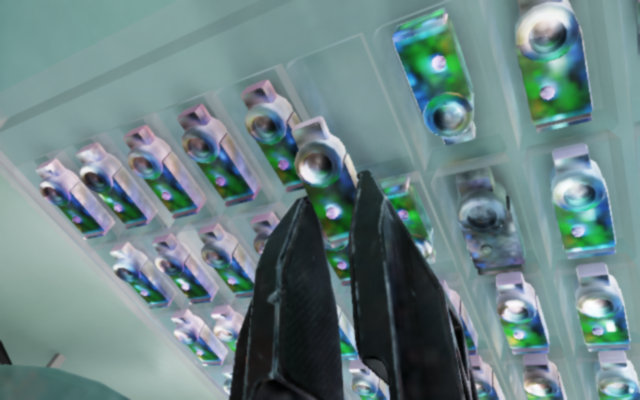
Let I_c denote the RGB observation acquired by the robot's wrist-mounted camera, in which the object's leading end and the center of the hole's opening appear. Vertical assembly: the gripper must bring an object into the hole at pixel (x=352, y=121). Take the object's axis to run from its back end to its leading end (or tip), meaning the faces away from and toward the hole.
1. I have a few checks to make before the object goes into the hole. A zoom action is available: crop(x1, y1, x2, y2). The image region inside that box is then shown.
crop(180, 0, 570, 390)
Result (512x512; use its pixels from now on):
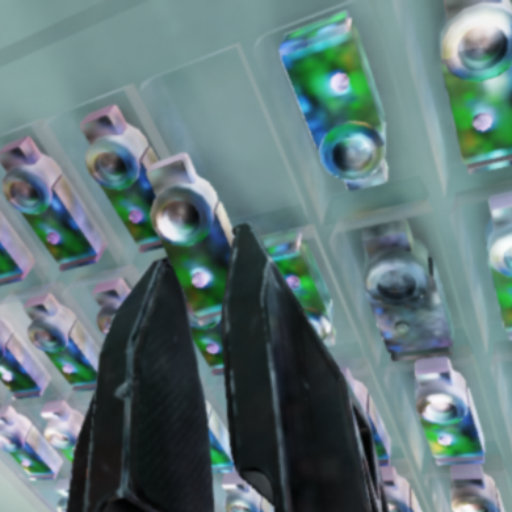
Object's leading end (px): (200, 231)
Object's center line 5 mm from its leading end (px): (197, 241)
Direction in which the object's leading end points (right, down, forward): [0.17, -0.42, 0.89]
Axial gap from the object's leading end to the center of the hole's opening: 9 mm
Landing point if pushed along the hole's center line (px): (210, 206)
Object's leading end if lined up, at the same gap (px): (216, 183)

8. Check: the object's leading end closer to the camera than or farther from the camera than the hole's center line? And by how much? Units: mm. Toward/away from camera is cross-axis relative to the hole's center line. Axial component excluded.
Farther, 12 mm

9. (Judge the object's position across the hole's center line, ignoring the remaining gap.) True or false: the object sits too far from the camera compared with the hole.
True

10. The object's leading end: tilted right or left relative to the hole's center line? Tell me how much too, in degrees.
0°

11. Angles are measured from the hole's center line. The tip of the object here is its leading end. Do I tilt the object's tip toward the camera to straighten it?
Yes.
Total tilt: 15°
